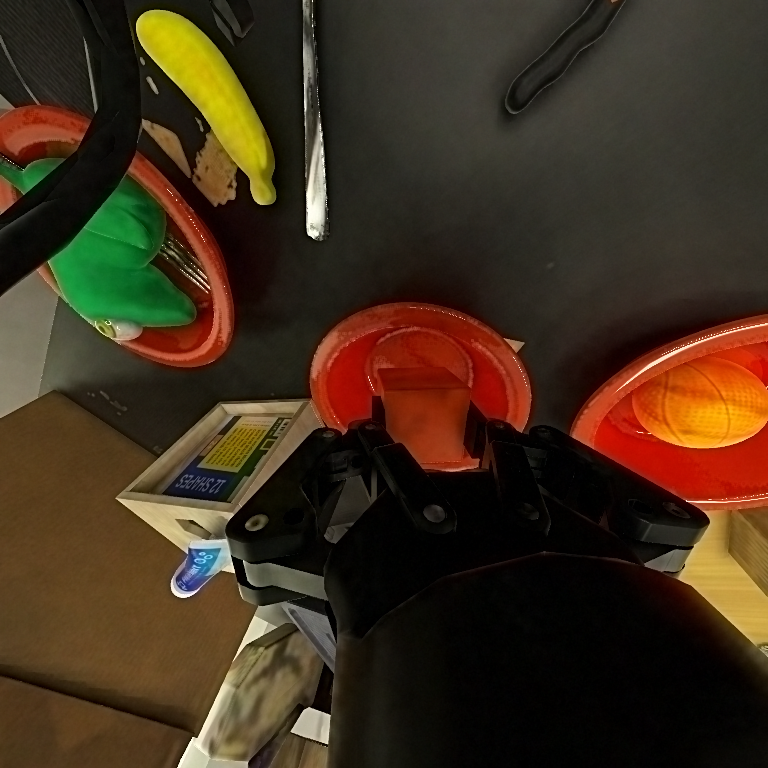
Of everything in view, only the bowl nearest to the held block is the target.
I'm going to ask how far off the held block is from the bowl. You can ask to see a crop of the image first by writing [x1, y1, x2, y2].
[250, 110, 650, 510]
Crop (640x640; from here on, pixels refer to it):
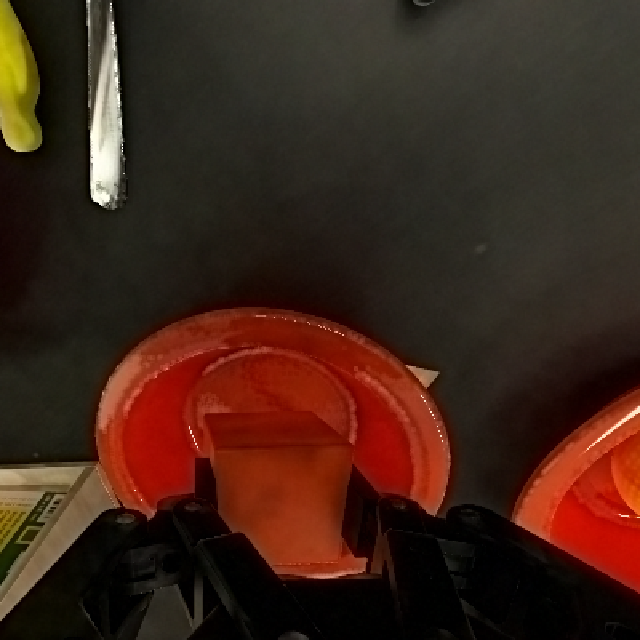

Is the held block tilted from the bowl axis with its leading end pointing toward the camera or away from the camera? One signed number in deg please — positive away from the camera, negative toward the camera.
18

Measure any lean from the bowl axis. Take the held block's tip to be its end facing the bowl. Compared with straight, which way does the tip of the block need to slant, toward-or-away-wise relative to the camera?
Toward the camera

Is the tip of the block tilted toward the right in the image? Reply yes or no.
no

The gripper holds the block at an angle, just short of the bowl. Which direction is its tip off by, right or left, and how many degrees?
Left, 13 degrees

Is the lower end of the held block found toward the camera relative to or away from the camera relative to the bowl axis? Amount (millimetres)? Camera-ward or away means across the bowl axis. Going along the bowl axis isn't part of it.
Toward, 28 mm

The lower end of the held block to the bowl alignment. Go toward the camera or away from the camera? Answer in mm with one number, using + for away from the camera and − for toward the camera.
28

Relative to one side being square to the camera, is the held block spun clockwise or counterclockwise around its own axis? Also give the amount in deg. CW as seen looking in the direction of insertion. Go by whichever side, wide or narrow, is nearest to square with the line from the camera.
Clockwise, 18 degrees

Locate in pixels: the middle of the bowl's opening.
(255, 479)

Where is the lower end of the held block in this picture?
(256, 462)

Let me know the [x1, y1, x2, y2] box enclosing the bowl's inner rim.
[119, 346, 414, 570]

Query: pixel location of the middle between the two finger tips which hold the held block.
(268, 476)

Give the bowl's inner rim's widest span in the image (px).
298 px

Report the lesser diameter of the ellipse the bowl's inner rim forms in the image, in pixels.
220 px

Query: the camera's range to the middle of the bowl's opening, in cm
23.0 cm

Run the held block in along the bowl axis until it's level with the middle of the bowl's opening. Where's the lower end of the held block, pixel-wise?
(262, 436)

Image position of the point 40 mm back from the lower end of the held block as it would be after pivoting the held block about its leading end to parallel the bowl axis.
(240, 530)
